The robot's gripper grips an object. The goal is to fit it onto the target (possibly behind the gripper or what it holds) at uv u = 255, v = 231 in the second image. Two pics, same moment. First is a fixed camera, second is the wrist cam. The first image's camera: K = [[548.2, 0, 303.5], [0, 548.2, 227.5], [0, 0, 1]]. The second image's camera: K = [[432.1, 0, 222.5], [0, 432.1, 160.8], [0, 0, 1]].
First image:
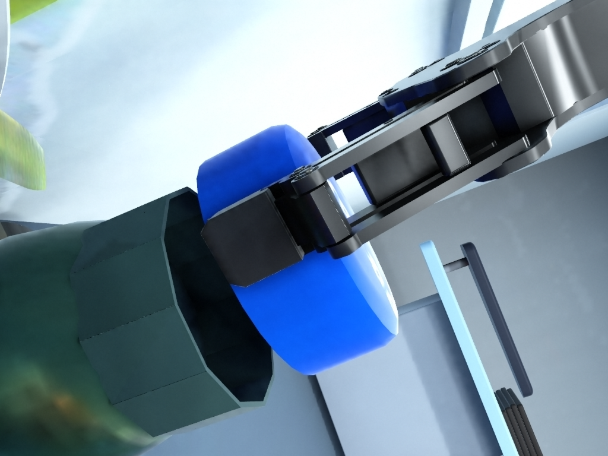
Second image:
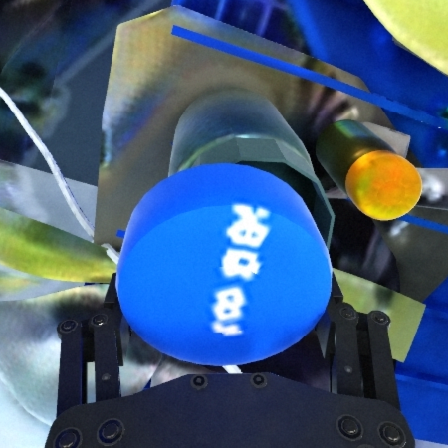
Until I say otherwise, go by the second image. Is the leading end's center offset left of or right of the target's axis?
Left
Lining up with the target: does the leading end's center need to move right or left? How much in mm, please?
Right, 14.5 mm
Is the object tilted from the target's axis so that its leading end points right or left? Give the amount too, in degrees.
Right, 2°
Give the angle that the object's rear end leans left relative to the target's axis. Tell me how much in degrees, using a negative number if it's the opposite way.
2
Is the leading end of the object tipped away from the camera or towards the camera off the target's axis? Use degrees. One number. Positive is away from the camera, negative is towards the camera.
-5
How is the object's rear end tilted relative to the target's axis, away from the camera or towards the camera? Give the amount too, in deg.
Away, 5°
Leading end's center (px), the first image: (264, 264)
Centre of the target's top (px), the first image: (225, 293)
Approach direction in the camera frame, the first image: [-0.91, 0.36, 0.18]
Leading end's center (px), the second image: (221, 246)
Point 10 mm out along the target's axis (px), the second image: (258, 244)
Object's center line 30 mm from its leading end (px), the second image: (224, 302)
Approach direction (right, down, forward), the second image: [-0.06, -0.35, 0.93]
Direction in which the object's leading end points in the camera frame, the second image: [-0.04, -0.44, 0.90]
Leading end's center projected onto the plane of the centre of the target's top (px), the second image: (219, 233)
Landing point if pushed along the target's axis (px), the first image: (235, 275)
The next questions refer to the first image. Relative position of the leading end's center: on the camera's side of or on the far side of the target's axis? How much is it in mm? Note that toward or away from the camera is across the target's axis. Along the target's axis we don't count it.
Far side, 14.1 mm
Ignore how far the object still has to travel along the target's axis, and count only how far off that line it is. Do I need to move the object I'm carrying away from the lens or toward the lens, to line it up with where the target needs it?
I need to move it toward the lens.
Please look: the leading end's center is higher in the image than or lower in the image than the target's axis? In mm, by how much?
Higher, 4.0 mm
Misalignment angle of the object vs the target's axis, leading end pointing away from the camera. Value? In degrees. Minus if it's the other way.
1
